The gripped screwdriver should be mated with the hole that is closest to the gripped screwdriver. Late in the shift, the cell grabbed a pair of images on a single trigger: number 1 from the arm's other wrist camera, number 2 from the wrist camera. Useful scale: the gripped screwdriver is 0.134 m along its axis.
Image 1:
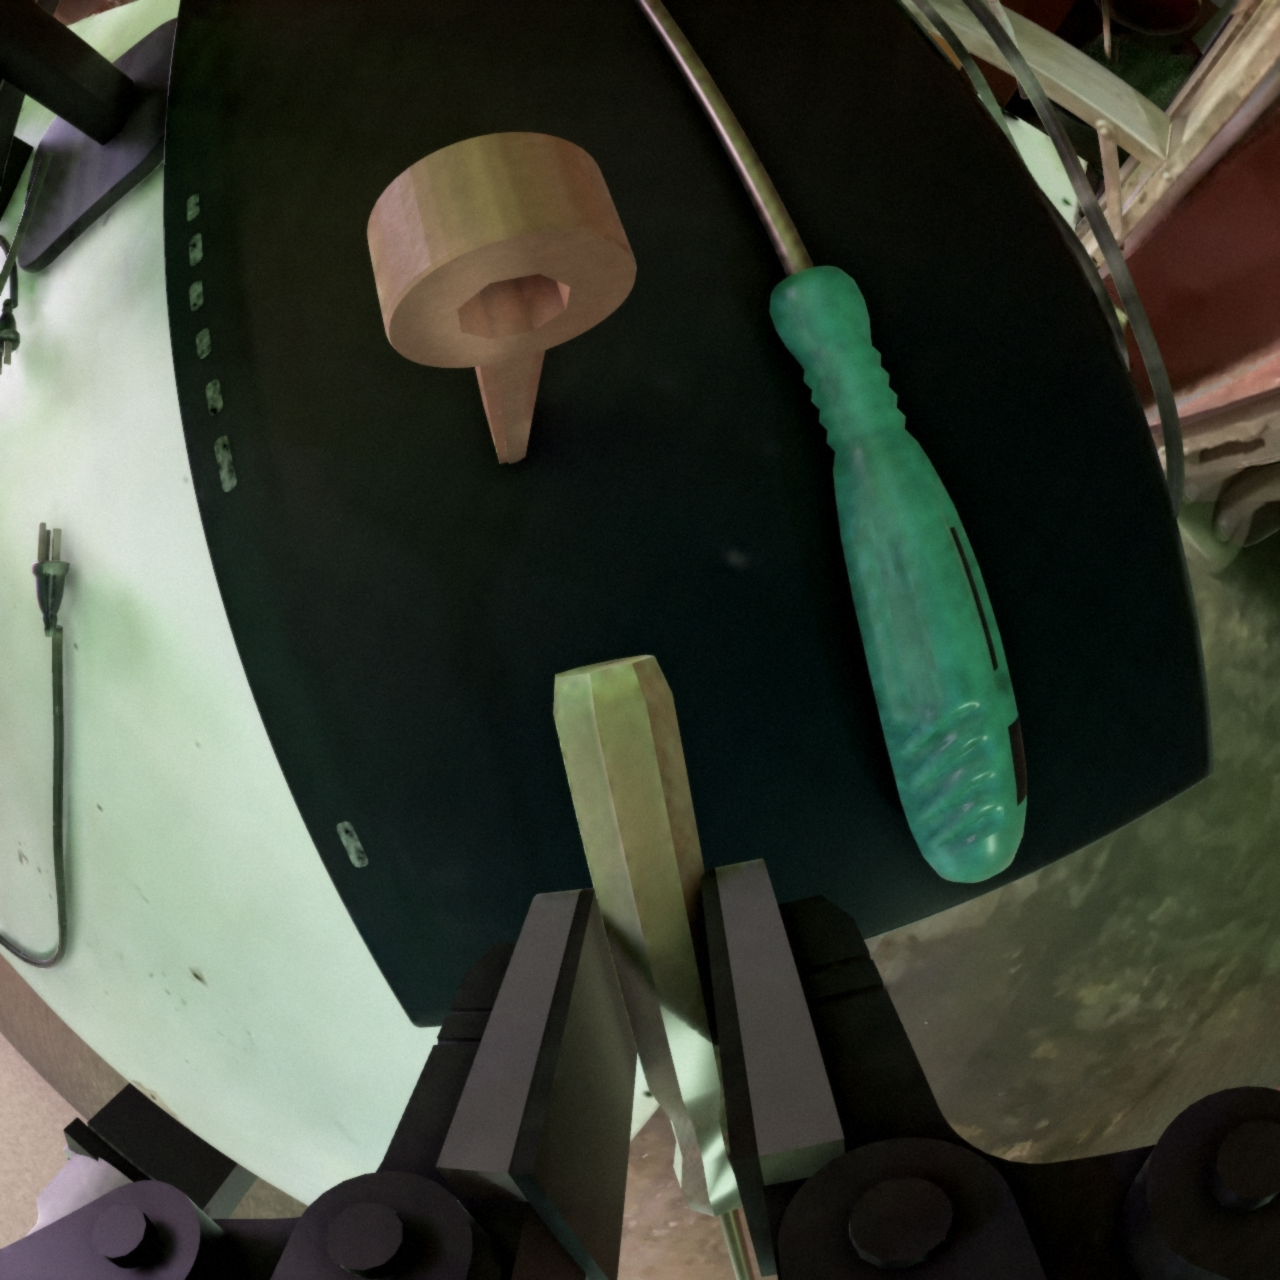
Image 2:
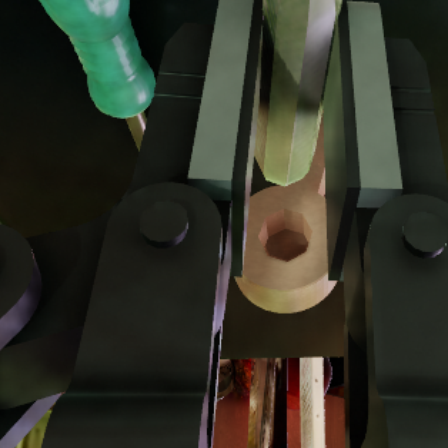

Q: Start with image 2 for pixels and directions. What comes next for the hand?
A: Tilt the gripped screwdriver's rear end 5° left and 2° to the far side, pivoting on its leading end. Move the gripped screwdriver 0.8 mm left and 3.8 mm to the far side. Then guide it straight in.
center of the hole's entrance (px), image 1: (514, 308)
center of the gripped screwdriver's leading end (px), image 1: (603, 665)
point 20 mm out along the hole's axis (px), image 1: (563, 473)
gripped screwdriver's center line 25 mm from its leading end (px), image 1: (654, 901)
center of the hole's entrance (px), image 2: (285, 234)
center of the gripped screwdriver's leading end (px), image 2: (283, 161)
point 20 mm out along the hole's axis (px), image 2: (281, 194)
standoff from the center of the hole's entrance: 39.6 mm
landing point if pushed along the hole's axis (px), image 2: (290, 249)
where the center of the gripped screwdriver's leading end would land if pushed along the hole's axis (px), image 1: (494, 298)

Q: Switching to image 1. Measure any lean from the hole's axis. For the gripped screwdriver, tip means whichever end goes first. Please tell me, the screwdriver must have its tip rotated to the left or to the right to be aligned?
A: To the left.

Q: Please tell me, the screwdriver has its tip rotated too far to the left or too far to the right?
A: Too far to the right.
